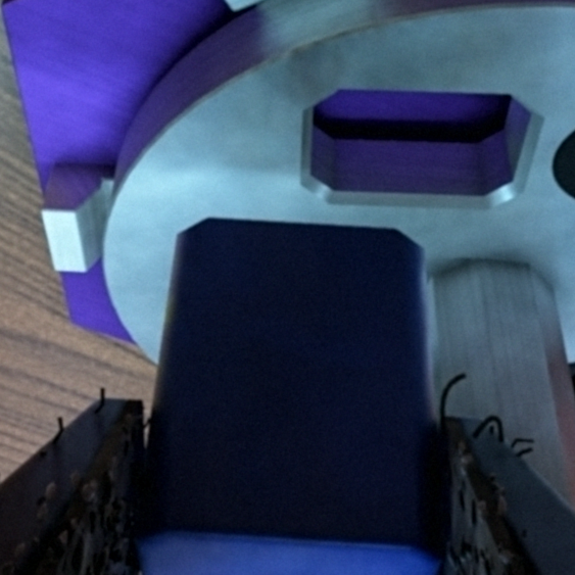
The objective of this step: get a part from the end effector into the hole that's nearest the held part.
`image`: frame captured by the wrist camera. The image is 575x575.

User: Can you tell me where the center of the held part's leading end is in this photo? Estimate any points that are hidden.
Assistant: [297, 267]
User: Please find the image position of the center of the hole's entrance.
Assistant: [417, 152]
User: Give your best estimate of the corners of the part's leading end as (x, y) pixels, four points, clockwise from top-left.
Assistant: [176, 208], [427, 223], [405, 320], [183, 306]
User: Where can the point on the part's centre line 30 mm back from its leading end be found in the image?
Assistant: [286, 557]
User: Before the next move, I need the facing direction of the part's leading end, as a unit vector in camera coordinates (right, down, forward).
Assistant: [0.06, -0.70, 0.71]
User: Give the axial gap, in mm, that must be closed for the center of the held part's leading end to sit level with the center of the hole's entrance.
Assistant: 21 mm
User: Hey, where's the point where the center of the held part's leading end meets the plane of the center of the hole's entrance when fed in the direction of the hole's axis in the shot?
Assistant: [301, 124]
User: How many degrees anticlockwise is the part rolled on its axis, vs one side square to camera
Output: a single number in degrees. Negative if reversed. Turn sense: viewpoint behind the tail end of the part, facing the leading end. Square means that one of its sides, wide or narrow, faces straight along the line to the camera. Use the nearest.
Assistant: -1
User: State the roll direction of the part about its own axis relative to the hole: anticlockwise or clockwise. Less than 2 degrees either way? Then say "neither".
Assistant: neither
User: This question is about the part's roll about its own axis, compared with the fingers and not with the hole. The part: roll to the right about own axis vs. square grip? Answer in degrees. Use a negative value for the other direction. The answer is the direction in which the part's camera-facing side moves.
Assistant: 1
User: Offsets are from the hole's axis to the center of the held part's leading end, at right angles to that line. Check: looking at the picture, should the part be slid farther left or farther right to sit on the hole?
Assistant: Farther right
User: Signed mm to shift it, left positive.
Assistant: -15 mm
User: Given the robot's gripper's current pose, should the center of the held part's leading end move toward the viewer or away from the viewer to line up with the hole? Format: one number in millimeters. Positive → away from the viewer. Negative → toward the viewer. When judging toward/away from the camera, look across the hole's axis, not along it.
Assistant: 6
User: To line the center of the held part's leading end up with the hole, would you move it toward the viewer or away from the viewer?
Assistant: Away
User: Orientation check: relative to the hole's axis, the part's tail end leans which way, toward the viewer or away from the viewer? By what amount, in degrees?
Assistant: 0 degrees
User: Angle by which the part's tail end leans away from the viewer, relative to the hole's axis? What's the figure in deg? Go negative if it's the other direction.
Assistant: 0
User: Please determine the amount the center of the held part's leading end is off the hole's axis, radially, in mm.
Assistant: 16 mm
